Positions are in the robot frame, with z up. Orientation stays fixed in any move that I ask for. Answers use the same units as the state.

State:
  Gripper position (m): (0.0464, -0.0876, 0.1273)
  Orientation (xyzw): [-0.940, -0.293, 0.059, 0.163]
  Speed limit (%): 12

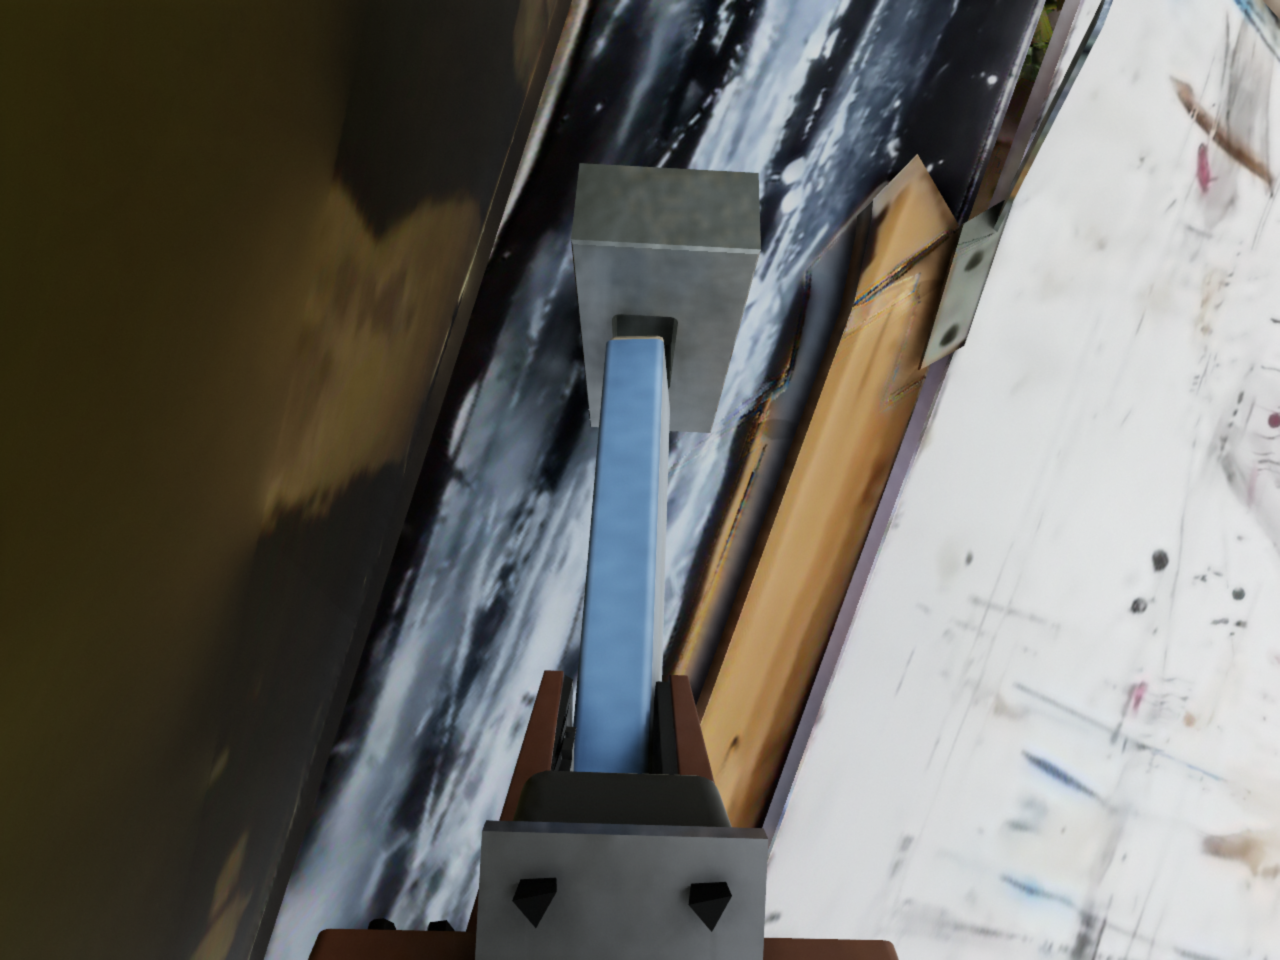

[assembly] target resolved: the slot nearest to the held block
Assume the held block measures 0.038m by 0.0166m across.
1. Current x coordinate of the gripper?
0.0464 m
